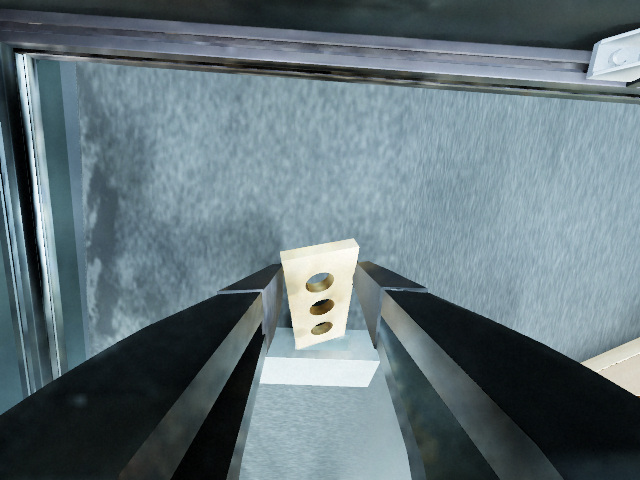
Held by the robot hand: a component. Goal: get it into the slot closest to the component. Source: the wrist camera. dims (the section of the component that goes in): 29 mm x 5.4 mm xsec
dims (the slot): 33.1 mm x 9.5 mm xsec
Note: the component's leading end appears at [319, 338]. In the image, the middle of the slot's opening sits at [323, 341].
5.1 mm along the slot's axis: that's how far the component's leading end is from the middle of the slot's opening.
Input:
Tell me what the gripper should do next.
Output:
Tilt the component's tail end 2.0 degrees closer to the camera, pivoting on its leading end. Turn it 18.9 degrees clockwise, as seen from its tail end. Shift the component 2 mm right. Then push it straight in.
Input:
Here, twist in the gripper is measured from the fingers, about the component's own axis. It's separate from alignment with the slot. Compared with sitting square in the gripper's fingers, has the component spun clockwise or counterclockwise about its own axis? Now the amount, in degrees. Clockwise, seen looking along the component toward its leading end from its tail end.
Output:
16.9 degrees counterclockwise
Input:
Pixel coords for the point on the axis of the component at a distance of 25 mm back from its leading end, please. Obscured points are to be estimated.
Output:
[320, 314]
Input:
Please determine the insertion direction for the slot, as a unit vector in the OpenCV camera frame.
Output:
[-0.01, 0.74, 0.67]
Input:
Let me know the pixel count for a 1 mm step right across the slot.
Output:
1.7
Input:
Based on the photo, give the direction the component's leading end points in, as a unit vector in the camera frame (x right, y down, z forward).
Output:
[0.00, 0.76, 0.65]
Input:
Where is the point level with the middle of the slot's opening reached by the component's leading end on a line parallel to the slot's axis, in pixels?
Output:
[319, 341]
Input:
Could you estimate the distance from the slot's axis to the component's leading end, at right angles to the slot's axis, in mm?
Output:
2
